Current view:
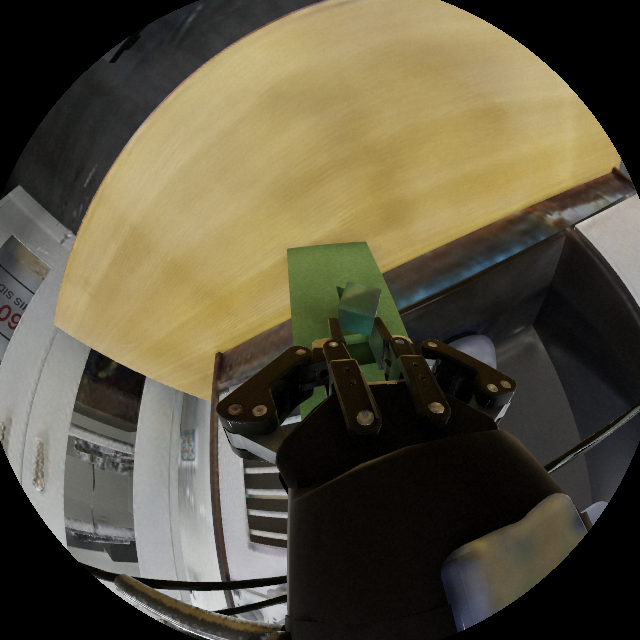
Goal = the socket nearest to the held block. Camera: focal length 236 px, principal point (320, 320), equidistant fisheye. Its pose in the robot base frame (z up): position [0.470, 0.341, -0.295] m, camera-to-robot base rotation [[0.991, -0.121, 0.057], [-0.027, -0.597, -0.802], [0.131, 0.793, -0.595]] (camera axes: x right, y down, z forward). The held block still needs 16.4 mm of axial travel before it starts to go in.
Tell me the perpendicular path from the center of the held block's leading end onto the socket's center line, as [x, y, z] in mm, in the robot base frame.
[0.2, 0.0, 16.9]

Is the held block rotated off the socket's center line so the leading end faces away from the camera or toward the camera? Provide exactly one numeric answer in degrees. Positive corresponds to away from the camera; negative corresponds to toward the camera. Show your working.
If it were straight, the held block would be seen about 38° from end-on
It's seen about 35° from end-on
Its tail end leans 38 - 35 = 3° toward the camera, so its leading end points away from the camera
=> +3

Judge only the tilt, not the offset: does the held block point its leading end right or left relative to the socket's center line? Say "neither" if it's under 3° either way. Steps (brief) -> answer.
Leading end at (358, 319)
20 mm back along its center line: (360, 302)
If it were straight, that would be at (360, 301)
The difference has a component of 0.6 px left
At about 1.44 px/mm, that's 0.6 / 1.44 = 0.4 mm
Its tail end leans asin(0.4 / 20) = 1° that way, so its leading end points right
=> neither

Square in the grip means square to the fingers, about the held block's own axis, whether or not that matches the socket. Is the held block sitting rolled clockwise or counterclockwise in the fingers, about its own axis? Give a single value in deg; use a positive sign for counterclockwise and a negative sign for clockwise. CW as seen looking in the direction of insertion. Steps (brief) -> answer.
Across its leading end, its midline runs from (342, 314) to (374, 323)
Square in the fingers, that would run from (341, 320) to (374, 318)
So it's rolled about 22° clockwise
=> -22

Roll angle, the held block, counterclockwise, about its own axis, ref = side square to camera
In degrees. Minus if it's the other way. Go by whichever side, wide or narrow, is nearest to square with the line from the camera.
-8

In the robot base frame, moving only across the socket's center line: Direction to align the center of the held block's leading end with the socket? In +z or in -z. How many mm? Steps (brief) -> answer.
Move right ≈ 6.6 mm, along [0.92, 0.00, 0.38]
Move away from the camera ≈ -15.6 mm, along [0.38, 0.00, -0.92]
z: 6.6 × 0.38 + -15.6 × -0.92 = 16.9 mm
=> 16.9 mm +z

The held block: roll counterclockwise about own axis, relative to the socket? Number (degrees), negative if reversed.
-28

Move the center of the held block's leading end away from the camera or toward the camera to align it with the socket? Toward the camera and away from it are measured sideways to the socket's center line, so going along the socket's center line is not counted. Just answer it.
Toward

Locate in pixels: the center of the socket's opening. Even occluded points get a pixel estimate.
(360, 348)

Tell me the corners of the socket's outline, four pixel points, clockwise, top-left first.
(340, 336), (373, 331), (382, 361), (346, 367)

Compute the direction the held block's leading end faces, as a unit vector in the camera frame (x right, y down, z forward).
[0.06, 0.56, 0.83]

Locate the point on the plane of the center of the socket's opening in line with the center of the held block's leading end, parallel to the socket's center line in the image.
(355, 331)
